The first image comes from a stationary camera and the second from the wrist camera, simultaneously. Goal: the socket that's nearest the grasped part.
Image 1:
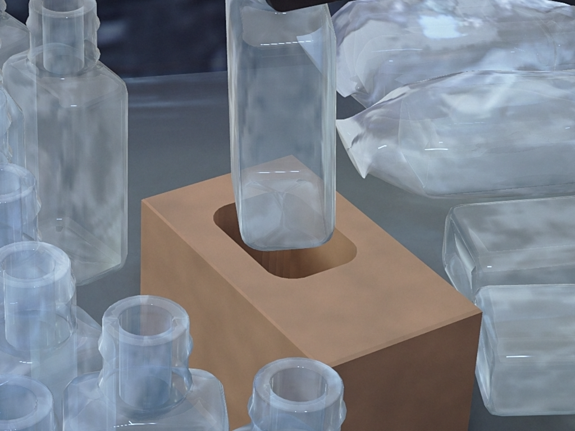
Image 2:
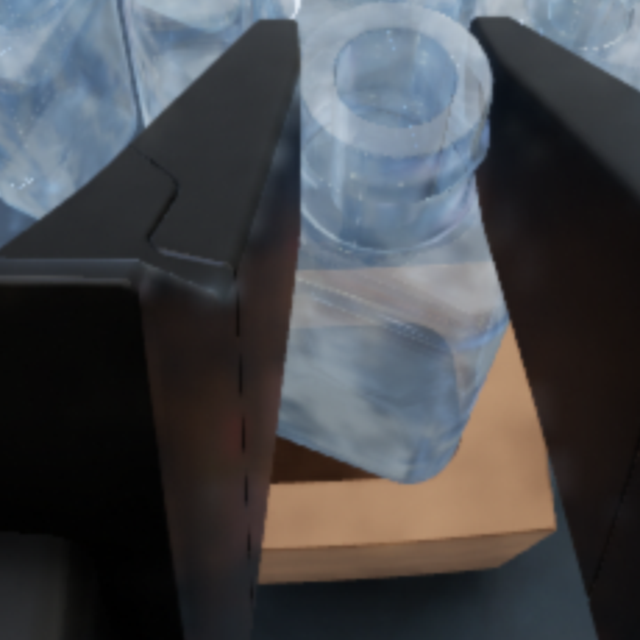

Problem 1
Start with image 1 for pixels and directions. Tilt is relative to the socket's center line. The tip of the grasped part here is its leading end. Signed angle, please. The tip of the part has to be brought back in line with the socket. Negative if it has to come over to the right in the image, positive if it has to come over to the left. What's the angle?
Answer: 3°
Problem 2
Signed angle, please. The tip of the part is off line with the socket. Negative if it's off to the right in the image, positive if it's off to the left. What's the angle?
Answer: -3°
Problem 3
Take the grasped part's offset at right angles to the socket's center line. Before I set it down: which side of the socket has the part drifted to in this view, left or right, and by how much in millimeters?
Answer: Left, 0.8 millimeters
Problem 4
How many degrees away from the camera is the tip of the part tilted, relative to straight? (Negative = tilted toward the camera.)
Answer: 4°
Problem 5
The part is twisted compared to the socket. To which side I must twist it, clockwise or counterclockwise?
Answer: Counterclockwise
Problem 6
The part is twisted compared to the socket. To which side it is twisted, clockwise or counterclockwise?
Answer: Clockwise
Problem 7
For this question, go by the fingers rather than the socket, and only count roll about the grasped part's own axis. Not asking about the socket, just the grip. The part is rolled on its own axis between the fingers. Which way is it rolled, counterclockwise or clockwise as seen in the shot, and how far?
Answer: Clockwise, 25°
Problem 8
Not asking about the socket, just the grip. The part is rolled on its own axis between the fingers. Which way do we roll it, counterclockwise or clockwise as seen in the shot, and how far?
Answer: Counterclockwise, 25°
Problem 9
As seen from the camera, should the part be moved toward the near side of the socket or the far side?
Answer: near
